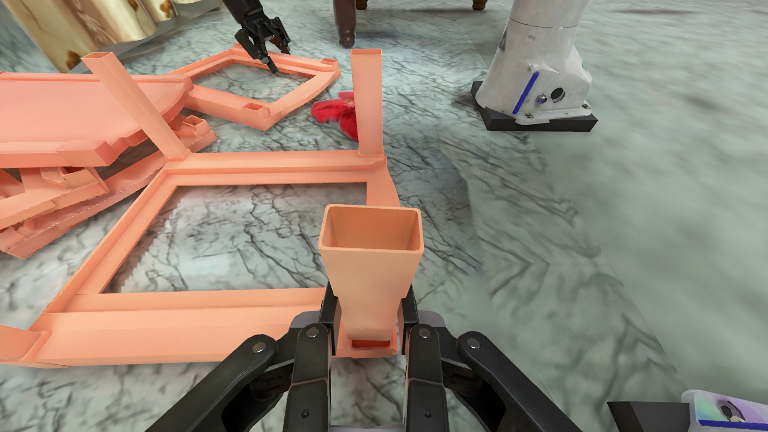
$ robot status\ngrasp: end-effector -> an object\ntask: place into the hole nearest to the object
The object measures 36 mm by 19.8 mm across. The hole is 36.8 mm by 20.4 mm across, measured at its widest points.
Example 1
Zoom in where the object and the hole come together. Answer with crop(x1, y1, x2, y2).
crop(330, 250, 440, 360)
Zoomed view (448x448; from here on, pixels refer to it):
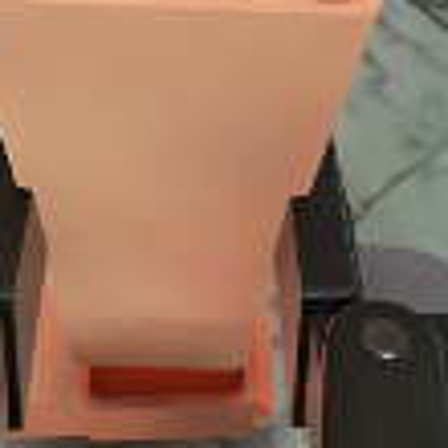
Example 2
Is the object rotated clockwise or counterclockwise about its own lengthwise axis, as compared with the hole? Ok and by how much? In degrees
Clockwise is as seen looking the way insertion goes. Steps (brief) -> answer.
Across its lower end, its midline runs from (77, 313) to (244, 319)
Matched to the hole, that would run from (77, 318) to (243, 314)
So it's rolled about 3° clockwise
Answer: Clockwise, 3°
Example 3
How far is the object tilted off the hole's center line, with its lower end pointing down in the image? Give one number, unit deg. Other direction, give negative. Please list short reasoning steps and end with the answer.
Lower end at (161, 316)
50 mm back along its center line: (162, 251)
If it were straight, that would be at (147, 243)
The difference has a component of 7.9 px down in the image
At about 5.85 px/mm, that's 7.9 / 5.85 = 1.4 mm
Its top leans asin(1.4 / 50) = 2° that way, so its lower end points up in the image
Answer: -2
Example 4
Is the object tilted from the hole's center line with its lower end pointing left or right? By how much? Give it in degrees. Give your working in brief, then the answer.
Lower end at (161, 316)
50 mm back along its center line: (162, 251)
If it were straight, that would be at (147, 243)
The difference has a component of 15.8 px right
At about 5.69 px/mm, that's 15.8 / 5.69 = 2.8 mm
Its top leans asin(2.8 / 50) = 3° that way, so its lower end points left
Answer: Left, 3°
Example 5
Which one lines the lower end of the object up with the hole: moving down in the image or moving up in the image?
Down
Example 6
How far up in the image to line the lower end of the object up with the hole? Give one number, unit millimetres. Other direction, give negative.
-4.9
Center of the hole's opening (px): (162, 345)
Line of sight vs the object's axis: 12°
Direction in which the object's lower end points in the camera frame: [-0.05, 0.60, 0.80]
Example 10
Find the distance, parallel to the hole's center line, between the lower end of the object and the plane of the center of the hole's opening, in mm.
Can't tell exactly when looking along the axis: about 0 to 18 mm. A look from the side would help.
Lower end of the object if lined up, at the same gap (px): (161, 341)
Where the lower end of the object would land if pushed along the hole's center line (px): (161, 320)
